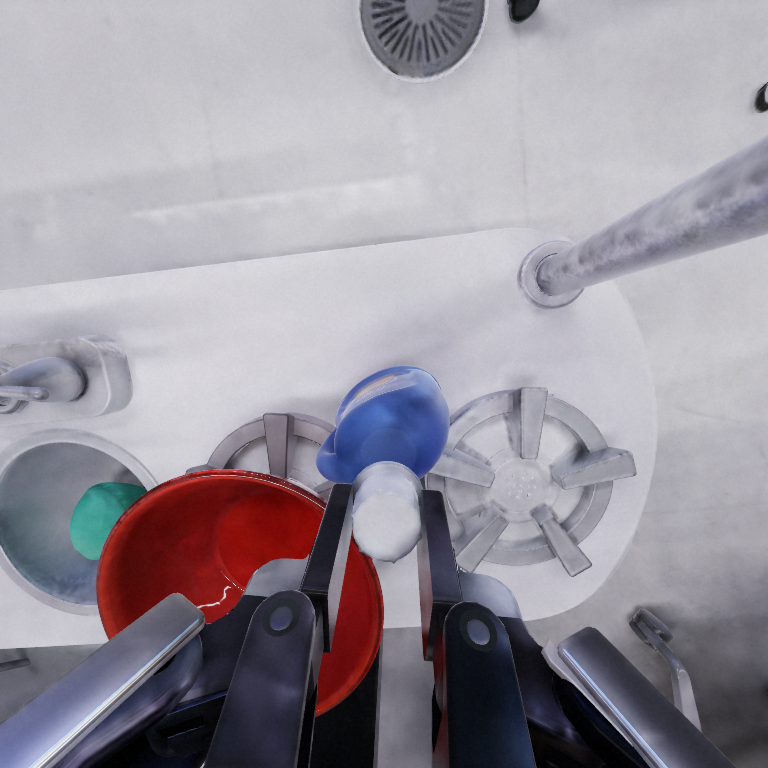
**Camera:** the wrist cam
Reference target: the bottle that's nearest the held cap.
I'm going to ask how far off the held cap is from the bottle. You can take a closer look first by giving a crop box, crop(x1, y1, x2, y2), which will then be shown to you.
crop(270, 410, 490, 630)
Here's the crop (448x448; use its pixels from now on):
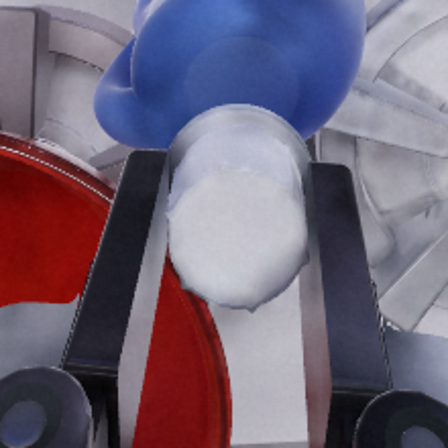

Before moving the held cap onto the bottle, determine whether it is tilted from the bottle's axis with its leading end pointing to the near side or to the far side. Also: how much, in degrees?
10° to the far side

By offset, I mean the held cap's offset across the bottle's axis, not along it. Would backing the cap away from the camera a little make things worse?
Yes

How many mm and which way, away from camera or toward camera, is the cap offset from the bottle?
8.7 mm away from the camera.
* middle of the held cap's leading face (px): (238, 179)
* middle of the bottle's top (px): (239, 92)
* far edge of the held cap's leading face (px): (232, 255)
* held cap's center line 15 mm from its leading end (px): (237, 213)
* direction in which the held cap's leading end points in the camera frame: [0.01, 0.03, 1.00]
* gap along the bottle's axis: 0.0178 m
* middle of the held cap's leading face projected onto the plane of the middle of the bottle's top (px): (241, 133)
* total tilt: 10°
